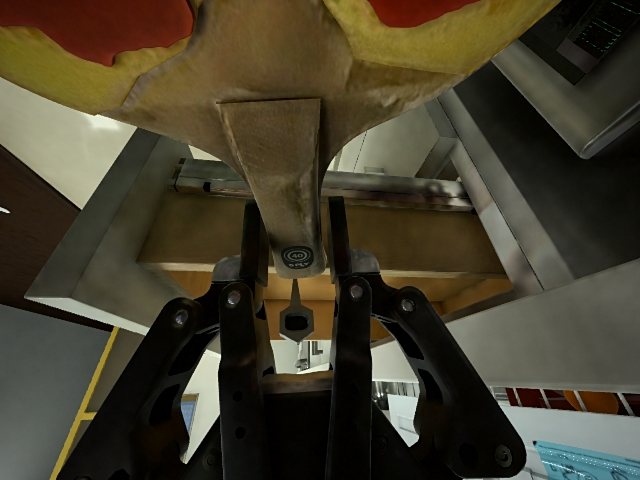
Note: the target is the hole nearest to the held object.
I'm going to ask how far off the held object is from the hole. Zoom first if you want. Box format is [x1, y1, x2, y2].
[160, 20, 480, 340]
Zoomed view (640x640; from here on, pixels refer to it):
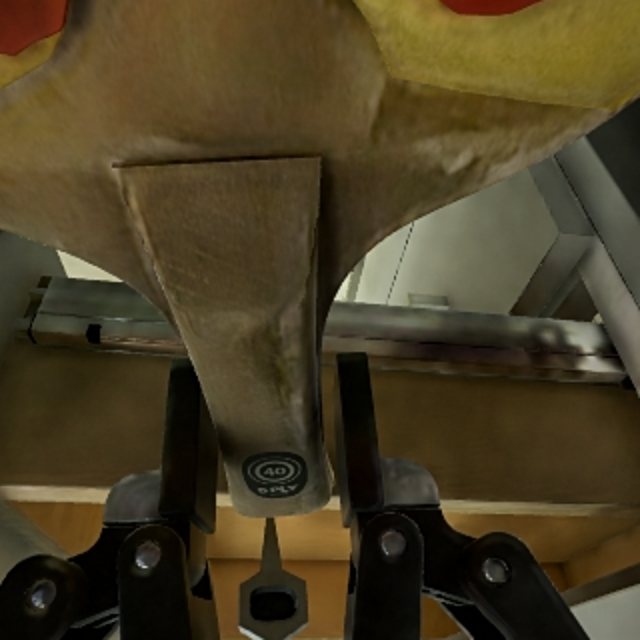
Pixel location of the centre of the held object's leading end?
(282, 483)
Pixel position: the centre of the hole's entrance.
(273, 602)
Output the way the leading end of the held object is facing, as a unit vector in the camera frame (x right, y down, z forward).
[-0.01, 0.52, 0.86]
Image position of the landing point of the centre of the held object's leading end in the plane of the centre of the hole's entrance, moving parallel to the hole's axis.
(271, 609)
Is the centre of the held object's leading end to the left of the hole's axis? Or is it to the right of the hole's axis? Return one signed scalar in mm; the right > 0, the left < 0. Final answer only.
-1
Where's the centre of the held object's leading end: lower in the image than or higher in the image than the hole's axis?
lower
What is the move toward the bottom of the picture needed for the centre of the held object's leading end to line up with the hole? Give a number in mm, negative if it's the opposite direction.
-5
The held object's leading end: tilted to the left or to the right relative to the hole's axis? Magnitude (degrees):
right, 6°
